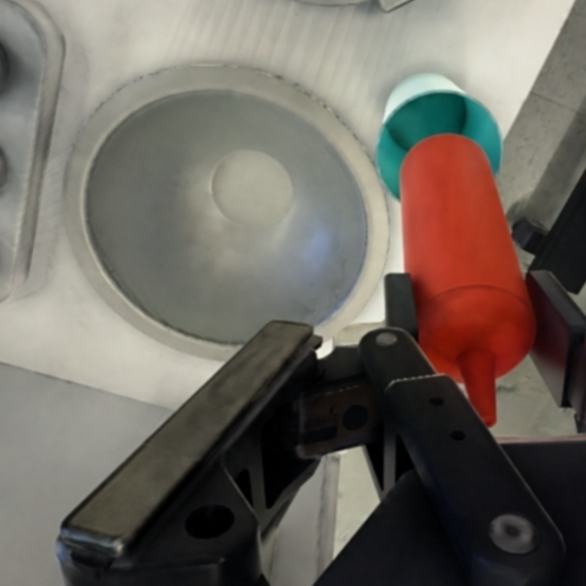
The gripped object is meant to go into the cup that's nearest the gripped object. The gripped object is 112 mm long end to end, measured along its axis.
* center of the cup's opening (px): (439, 155)
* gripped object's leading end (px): (444, 173)
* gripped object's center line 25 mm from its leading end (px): (450, 210)
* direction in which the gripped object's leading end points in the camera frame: [-0.02, -0.63, 0.77]
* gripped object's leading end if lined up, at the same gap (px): (440, 158)
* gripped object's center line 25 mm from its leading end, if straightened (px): (452, 196)
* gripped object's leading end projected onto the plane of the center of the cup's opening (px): (443, 170)
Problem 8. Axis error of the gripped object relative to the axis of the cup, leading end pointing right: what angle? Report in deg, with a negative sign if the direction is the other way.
5
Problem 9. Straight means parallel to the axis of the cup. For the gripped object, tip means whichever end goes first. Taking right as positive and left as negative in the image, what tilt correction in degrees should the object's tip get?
-5°
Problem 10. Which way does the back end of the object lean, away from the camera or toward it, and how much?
Away from the camera, 12 degrees.
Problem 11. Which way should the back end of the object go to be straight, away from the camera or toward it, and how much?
Toward the camera, 12 degrees.
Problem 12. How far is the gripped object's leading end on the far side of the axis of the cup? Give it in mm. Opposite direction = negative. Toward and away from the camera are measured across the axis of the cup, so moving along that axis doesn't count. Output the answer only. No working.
6
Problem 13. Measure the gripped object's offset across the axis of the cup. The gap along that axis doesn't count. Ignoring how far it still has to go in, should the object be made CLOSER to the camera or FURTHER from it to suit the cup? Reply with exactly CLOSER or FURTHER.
CLOSER
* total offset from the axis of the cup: 6 mm
